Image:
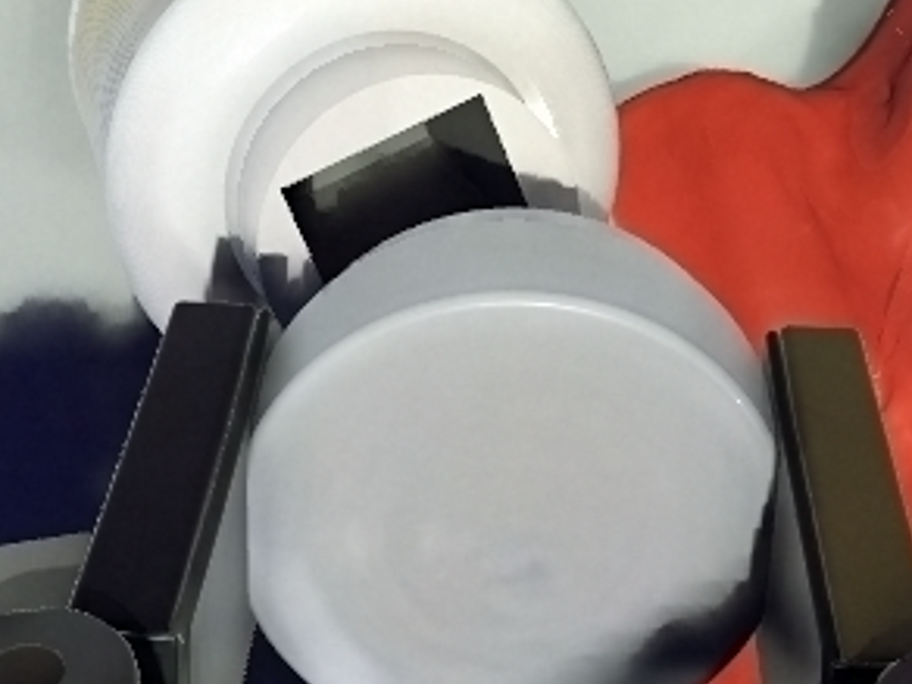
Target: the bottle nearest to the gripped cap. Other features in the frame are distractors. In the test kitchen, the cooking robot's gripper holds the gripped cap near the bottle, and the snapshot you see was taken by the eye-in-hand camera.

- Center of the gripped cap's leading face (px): (514, 412)
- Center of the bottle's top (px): (423, 234)
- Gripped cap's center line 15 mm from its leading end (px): (512, 534)
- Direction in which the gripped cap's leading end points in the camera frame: [-0.04, -0.38, 0.92]
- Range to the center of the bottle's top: 18.7 cm
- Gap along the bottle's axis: 37.6 mm
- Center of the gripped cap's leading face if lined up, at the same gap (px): (535, 383)
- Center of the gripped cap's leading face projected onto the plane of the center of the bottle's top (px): (405, 258)
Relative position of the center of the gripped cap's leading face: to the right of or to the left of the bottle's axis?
Left
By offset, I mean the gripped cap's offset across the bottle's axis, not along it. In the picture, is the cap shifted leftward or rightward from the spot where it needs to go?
It's shifted leftward.
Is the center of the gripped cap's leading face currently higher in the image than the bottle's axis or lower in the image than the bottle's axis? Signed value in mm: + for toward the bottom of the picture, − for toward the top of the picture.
2.2
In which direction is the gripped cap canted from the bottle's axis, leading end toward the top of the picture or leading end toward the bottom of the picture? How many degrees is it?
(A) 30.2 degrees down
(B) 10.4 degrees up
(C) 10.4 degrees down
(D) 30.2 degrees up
B
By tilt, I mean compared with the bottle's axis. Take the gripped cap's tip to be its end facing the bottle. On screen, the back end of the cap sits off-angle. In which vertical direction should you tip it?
Up
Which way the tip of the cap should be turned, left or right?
It should be turned to the left.
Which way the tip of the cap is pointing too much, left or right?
It points too much to the right.
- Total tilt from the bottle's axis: 19.6 degrees
